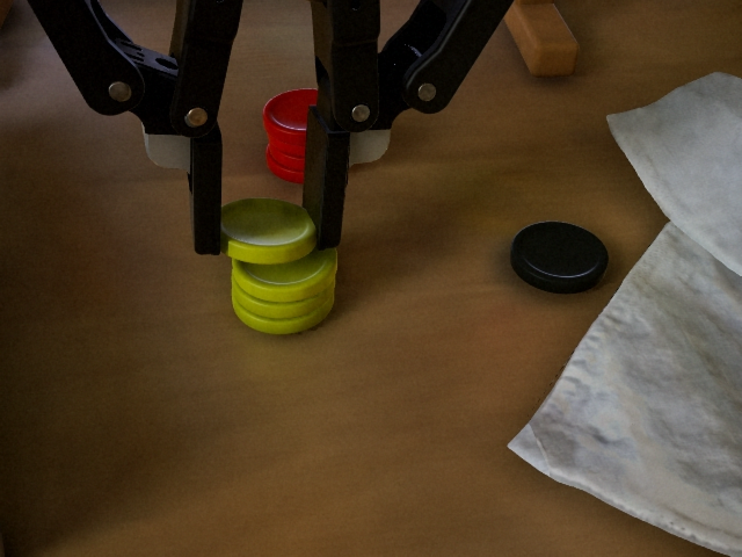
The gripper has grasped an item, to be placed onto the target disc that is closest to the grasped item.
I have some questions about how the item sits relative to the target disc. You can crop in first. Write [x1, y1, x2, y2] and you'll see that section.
[110, 100, 390, 380]
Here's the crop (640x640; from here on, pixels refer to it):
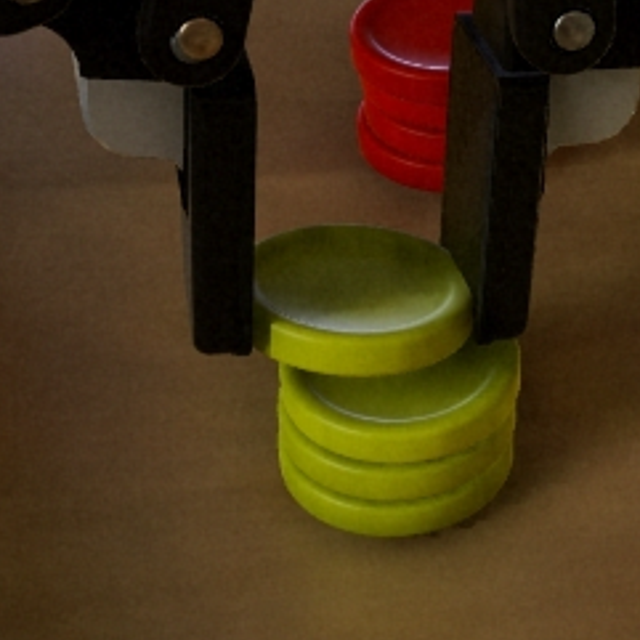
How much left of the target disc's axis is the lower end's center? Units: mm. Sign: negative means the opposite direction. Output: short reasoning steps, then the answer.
Lower end at (352, 316), target disc at (399, 353)
Gap along the axis ≈ 5.9 mm
Pushed straight on, it lands at (355, 350)
Its miss has a component of 43.9 px left
Scale that way ≈ 7.61 px/mm
Offset = 43.9 / 7.61 = 5.8 mm
So: +5.8
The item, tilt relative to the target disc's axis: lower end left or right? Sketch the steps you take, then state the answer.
Lower end at (352, 316)
10 mm back along its center line: (355, 248)
If it were straight, that would be at (346, 254)
The difference has a component of 9.3 px right
At about 7.92 px/mm, that's 9.3 / 7.92 = 1.2 mm
Its rear end leans asin(1.2 / 10) = 7° that way, so its lower end points left
So: Left
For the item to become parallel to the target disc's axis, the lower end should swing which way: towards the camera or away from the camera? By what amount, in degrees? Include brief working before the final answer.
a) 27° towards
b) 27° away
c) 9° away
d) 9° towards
If it were straight, the item would be seen about 51° from end-on
It's seen about 60° from end-on
Its rear end leans 60 - 51 = 9° away from the camera, so its lower end points towards the camera
So: c
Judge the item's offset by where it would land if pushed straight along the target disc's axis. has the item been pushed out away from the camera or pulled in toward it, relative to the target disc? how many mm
pushed out away from the camera, 1.3 mm
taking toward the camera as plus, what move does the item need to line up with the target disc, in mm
+1.3 mm
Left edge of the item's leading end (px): (228, 312)
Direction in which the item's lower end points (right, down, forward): [-0.11, 0.84, 0.53]
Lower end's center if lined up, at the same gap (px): (397, 318)
